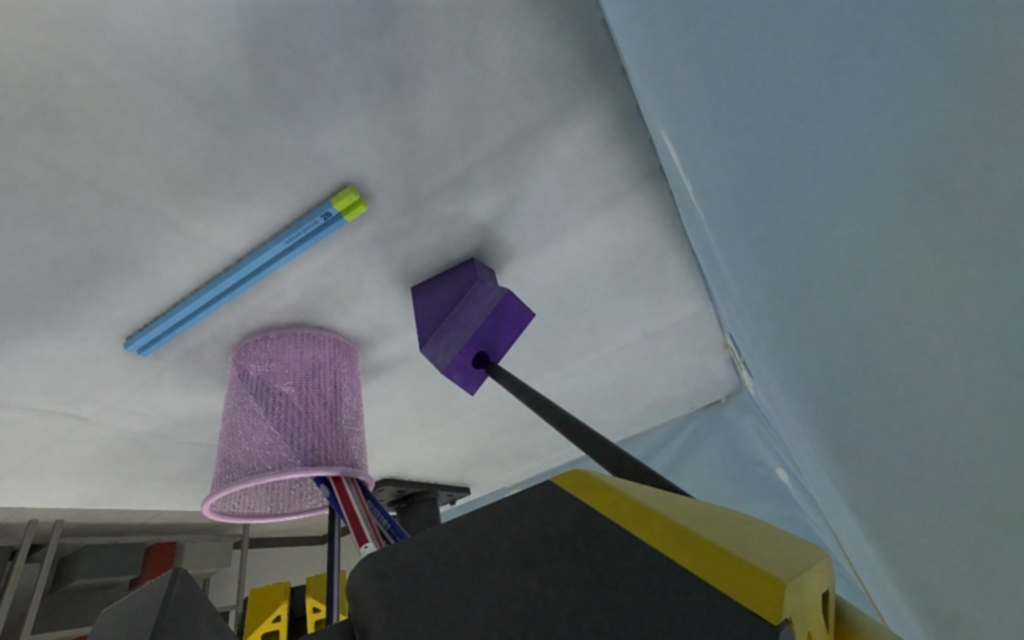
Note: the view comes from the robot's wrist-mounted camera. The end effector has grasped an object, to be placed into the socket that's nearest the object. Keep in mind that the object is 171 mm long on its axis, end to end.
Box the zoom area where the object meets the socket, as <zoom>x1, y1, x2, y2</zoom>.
<zoom>440, 320, 540, 420</zoom>
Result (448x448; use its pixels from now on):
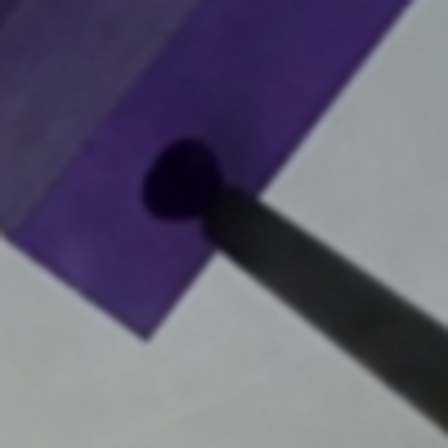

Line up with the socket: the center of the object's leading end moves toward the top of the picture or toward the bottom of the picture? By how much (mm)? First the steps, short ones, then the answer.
Leading end at (230, 218), socket at (183, 182)
Gap along the axis ≈ 4.9 mm
Pushed straight in, it lands at (213, 205)
Its miss has a component of 27.7 px toward the bottom of the picture
Scale that way ≈ 8.47 px/mm
Offset = 27.7 / 8.47 = 3.3 mm
So: up, 3.3 mm

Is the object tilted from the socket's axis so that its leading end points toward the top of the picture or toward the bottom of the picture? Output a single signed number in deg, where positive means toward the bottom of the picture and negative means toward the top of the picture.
6

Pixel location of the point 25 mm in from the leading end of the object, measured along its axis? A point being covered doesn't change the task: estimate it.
(310, 277)

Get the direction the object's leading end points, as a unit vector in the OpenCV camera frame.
[-0.36, -0.12, 0.93]

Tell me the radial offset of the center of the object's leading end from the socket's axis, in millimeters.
4.8 mm
